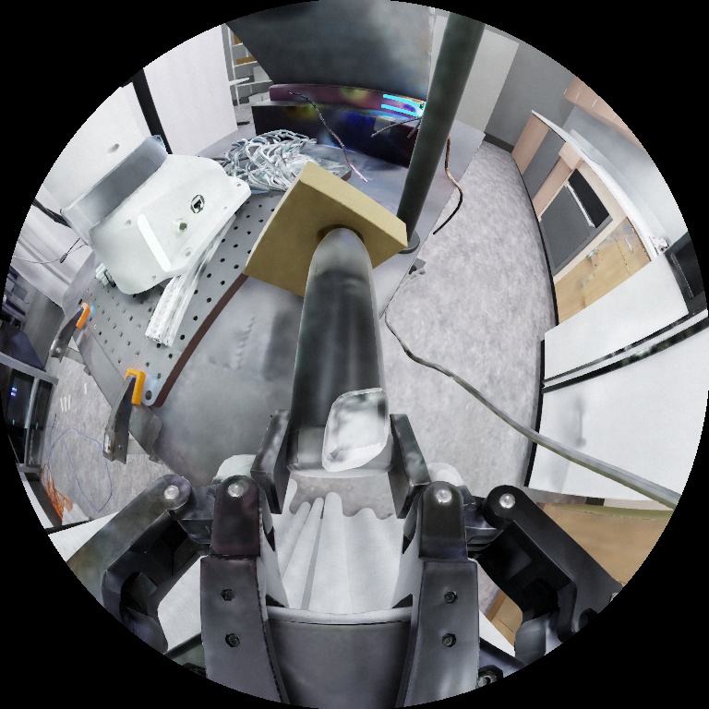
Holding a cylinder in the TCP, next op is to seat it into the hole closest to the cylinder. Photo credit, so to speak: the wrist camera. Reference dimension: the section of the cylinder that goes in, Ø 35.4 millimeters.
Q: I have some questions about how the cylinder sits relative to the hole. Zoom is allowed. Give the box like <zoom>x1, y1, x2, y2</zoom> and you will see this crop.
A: <zoom>180, 150, 440, 410</zoom>
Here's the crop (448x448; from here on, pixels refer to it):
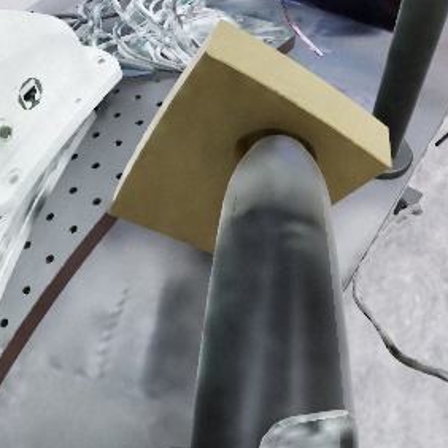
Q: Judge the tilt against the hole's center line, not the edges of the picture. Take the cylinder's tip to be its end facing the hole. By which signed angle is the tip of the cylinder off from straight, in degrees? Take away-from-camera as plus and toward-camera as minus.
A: +15°
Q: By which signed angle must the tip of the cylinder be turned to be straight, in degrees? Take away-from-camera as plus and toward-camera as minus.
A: -15°
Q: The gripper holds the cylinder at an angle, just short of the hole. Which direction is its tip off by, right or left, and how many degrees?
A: Left, 3 degrees
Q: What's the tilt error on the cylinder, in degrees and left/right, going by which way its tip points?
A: 3° left
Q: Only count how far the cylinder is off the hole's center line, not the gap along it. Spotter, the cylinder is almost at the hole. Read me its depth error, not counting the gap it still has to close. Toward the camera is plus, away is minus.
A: +4 mm
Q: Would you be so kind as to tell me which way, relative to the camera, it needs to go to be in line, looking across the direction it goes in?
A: Away from the camera
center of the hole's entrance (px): (273, 160)
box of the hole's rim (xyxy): [230, 128, 317, 188]
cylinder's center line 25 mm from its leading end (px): (277, 191)
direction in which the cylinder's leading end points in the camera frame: [-0.03, -0.83, 0.55]
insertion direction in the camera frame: [0.06, -0.94, 0.33]
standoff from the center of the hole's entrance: 3 mm
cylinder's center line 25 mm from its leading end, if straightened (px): (271, 203)
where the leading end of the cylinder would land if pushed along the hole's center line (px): (278, 154)
